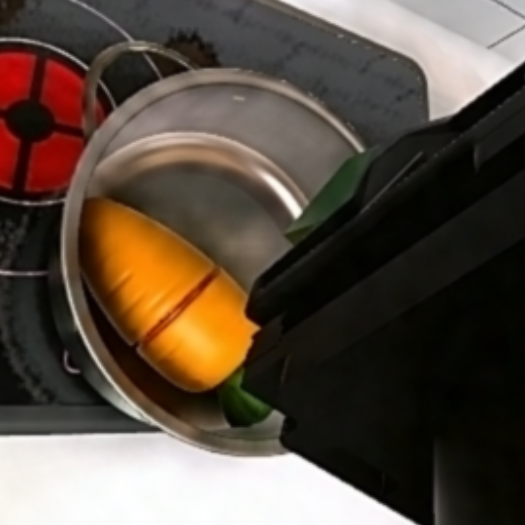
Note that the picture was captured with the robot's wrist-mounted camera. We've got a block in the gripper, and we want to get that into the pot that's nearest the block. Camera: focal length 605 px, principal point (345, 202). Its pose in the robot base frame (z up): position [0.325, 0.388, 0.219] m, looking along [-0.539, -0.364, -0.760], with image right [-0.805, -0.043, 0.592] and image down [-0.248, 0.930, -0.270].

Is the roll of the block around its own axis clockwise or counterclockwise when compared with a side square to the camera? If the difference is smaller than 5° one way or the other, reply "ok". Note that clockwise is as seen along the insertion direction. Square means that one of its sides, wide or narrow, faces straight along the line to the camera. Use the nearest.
Counterclockwise
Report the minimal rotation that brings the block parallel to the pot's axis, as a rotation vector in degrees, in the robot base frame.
[5, -3, 0]
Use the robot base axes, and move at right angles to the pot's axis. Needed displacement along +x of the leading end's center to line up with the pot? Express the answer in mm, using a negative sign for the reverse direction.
+20.9
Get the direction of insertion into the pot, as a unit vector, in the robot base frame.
[0.00, 0.00, -1.00]
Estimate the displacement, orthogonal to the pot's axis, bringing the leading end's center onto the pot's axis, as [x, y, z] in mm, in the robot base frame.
[20.9, 10.3, 0.0]
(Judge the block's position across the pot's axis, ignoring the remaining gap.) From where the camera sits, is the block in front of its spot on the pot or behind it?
behind
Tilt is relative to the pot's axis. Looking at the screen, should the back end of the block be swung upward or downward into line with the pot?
upward
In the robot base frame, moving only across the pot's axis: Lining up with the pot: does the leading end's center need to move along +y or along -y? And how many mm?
+y, 10.3 mm
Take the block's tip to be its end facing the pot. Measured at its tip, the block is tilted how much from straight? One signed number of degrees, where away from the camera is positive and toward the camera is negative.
+5°
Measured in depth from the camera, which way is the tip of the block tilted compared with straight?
Away from the camera
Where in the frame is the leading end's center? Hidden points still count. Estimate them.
(342, 224)
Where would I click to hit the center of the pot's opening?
(270, 247)
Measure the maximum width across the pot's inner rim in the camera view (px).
375 px
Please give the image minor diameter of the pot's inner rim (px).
325 px
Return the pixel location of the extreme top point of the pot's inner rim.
(200, 78)
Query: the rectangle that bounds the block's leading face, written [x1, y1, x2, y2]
[282, 159, 395, 293]
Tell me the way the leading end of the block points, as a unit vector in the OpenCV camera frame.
[-0.55, 0.20, 0.81]
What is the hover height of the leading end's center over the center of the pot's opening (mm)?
9.3 mm
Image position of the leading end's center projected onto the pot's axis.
(285, 240)
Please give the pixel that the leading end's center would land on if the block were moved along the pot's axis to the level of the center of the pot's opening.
(326, 231)
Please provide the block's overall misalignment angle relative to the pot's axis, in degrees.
5°
